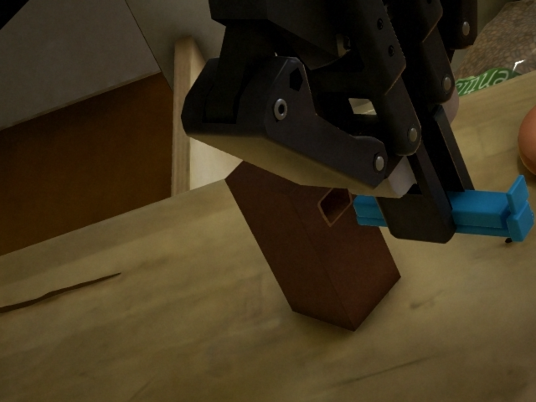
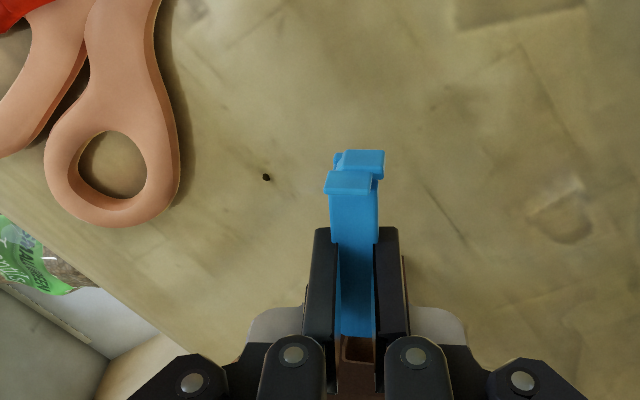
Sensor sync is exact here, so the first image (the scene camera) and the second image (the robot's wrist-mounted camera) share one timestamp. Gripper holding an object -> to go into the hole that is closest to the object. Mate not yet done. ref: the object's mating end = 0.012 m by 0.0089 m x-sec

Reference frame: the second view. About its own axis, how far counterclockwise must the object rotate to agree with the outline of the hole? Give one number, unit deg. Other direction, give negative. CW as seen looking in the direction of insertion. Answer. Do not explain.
+6
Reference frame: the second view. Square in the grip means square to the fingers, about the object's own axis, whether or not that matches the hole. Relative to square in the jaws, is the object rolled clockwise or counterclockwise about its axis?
Clockwise
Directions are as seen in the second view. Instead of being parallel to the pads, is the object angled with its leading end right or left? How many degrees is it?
Right, 1 degree
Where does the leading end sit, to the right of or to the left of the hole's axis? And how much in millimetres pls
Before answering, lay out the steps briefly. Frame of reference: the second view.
Leading end at (359, 326), hole at (365, 349)
Gap along the axis ≈ 8.0 mm
Pushed straight in, it lands at (355, 343)
Its miss has a component of 11.1 px left
Scale that way ≈ 3.28 px/mm
Offset = 11.1 / 3.28 = 3.4 mm
Answer: Left, 3.4 mm
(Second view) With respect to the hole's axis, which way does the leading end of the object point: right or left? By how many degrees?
Right, 11 degrees
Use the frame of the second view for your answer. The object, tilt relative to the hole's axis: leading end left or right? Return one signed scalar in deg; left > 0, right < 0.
-11
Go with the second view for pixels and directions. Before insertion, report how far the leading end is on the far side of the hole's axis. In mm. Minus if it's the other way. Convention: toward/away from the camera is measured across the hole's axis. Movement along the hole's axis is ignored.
+1.1
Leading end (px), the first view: (361, 204)
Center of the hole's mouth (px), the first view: (336, 201)
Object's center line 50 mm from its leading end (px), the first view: (502, 214)
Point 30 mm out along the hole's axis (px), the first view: (407, 219)
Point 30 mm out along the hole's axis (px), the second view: (384, 279)
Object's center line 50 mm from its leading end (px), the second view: (353, 188)
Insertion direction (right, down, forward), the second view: [-0.11, 0.80, 0.59]
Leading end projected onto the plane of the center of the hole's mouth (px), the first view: (343, 199)
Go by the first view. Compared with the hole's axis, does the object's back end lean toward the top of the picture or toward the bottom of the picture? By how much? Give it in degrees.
Up, 8 degrees
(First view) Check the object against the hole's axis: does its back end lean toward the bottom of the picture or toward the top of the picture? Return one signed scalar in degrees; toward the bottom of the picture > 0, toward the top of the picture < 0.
-8
